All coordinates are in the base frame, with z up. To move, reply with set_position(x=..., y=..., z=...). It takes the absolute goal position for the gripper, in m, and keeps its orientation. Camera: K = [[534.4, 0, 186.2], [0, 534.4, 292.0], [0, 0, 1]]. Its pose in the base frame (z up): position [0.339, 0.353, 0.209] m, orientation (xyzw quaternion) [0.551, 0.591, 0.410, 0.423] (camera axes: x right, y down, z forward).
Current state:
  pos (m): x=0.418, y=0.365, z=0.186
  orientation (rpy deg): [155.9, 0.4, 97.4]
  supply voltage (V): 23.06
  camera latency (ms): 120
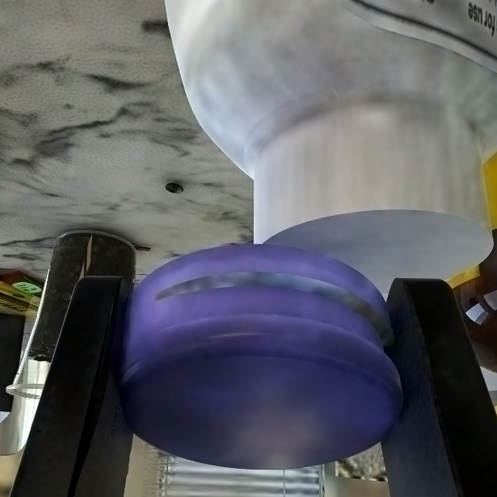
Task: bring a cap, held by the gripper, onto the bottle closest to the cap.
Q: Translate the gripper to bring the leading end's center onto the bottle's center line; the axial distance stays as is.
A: set_position(x=0.416, y=0.382, z=0.186)
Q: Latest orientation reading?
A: [155.9, 0.4, 97.4]
